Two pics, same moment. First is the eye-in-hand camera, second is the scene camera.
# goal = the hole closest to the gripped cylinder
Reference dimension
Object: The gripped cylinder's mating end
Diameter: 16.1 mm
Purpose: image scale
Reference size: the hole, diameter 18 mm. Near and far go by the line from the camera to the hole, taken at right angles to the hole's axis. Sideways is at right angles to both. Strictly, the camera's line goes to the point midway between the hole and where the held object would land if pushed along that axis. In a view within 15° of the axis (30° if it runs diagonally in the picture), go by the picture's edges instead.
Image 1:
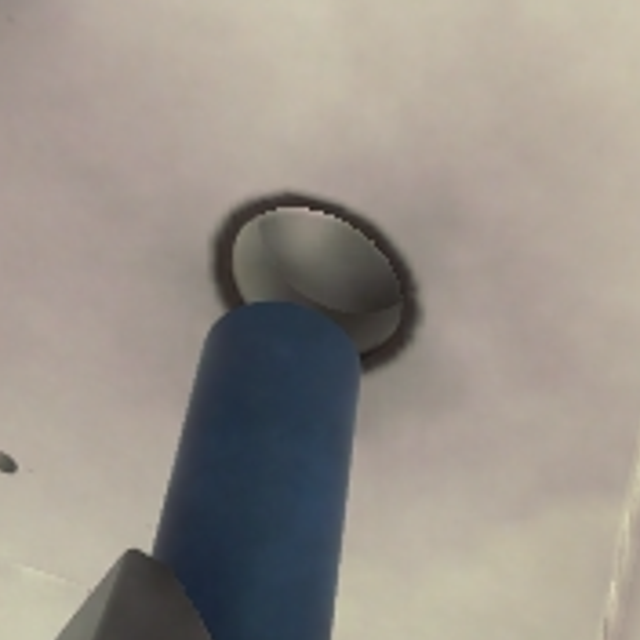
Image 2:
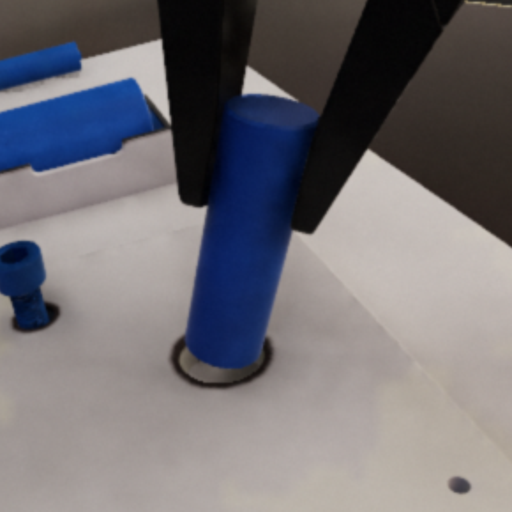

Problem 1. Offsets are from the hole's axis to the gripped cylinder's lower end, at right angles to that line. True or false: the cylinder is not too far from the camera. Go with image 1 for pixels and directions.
False

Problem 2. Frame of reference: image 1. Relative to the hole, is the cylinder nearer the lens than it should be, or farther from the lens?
Farther

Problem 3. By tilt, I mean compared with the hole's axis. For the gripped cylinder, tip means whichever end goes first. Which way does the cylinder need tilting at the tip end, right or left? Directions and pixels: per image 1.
Right

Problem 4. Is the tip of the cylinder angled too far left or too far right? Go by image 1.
Too far left

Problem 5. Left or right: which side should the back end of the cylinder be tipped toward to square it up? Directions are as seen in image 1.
Left
